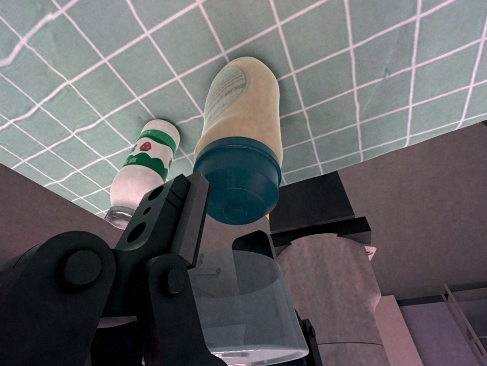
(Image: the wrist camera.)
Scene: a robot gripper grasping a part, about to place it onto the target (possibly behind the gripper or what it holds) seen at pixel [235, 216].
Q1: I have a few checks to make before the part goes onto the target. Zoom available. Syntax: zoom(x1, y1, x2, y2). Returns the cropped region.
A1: zoom(110, 106, 370, 366)
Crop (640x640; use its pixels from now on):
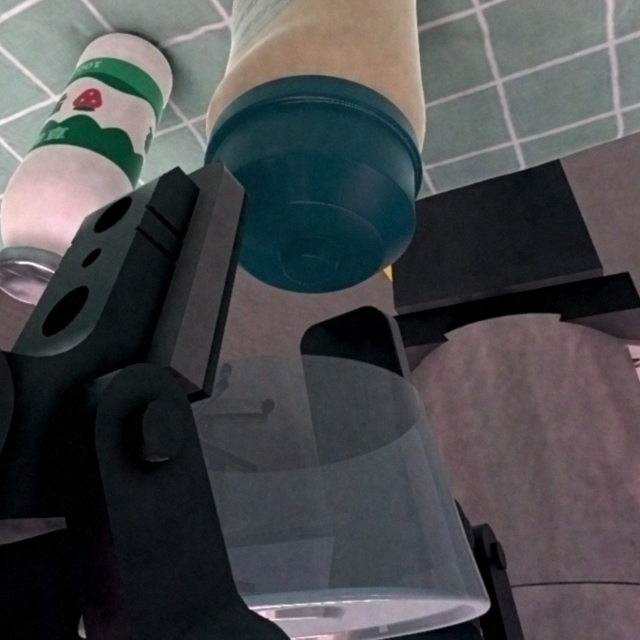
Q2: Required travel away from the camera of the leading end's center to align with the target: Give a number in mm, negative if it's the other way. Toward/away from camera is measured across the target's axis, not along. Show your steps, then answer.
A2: Leading end at (275,424), target at (309,271)
Gap along the axis ≈ 27.9 mm
Pushed straight on, it lands at (286,278)
Its miss has a component of 8.0 px away from the camera
Scale that way ≈ 2.91 px/mm
Offset = 8.0 / 2.91 = 2.7 mm
=> -2.7
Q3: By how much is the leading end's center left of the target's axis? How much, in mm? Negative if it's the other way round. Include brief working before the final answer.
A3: Leading end at (275,424), target at (309,271)
Gap along the axis ≈ 27.9 mm
Pushed straight on, it lands at (286,278)
Its miss has a component of 22.3 px left
Scale that way ≈ 5.15 px/mm
Offset = 22.3 / 5.15 = 4.3 mm
=> +4.3
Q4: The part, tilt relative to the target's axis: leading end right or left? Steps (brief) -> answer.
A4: Leading end at (275,424)
20 mm back along its center line: (277,575)
If it were straight, that would be at (263,576)
The difference has a component of 14.0 px right
At about 7.39 px/mm, that's 14.0 / 7.39 = 1.9 mm
Its tail end leans asin(1.9 / 20) = 5° that way, so its leading end points left
=> left
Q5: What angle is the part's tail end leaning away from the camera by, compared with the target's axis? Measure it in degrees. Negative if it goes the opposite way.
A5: -1
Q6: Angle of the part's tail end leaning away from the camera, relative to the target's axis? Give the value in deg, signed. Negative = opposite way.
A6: -1
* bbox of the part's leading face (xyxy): [118, 354, 423, 472]
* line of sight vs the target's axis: 56 degrees
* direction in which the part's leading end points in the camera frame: [-0.08, -0.72, 0.69]
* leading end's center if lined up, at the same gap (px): (302,419)
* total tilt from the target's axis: 6 degrees
